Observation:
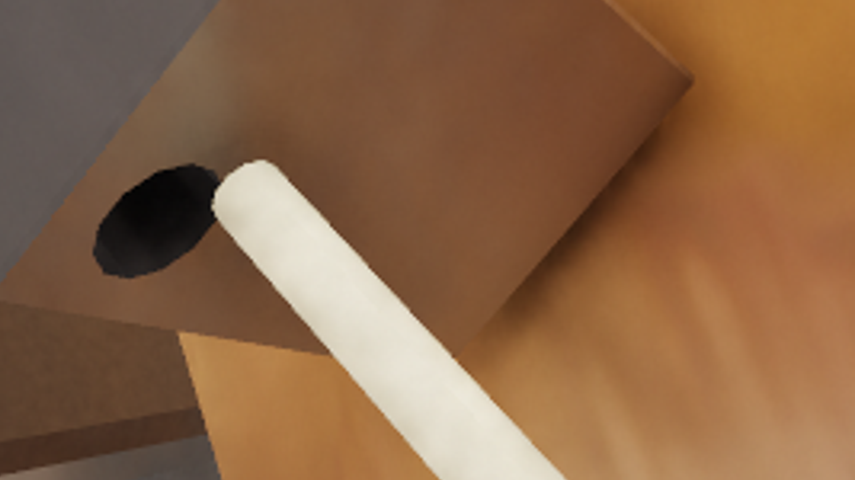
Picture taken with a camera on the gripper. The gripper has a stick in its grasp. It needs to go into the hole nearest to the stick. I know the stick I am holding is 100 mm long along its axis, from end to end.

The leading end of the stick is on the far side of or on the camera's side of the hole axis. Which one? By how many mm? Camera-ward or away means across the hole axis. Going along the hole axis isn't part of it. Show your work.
Leading end at (245, 191), hole at (160, 222)
Gap along the axis ≈ 2.4 mm
Pushed straight in, it lands at (224, 167)
Its miss has a component of 1.6 px towards the camera
Scale that way ≈ 9.3 px/mm
Offset = 1.6 / 9.3 = 0.2 mm
=> camera's side, 0.2 mm
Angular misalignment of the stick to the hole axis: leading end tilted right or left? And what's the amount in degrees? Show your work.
Leading end at (245, 191)
20 mm back along its center line: (449, 419)
If it were straight, that would be at (447, 424)
The difference has a component of 3.9 px right
At about 18.75 px/mm, that's 3.9 / 18.75 = 0.2 mm
Its tail end leans asin(0.2 / 20) = 1° that way, so its leading end points left
=> left, 1°
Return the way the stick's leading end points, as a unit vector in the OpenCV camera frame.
[-0.60, -0.59, 0.54]
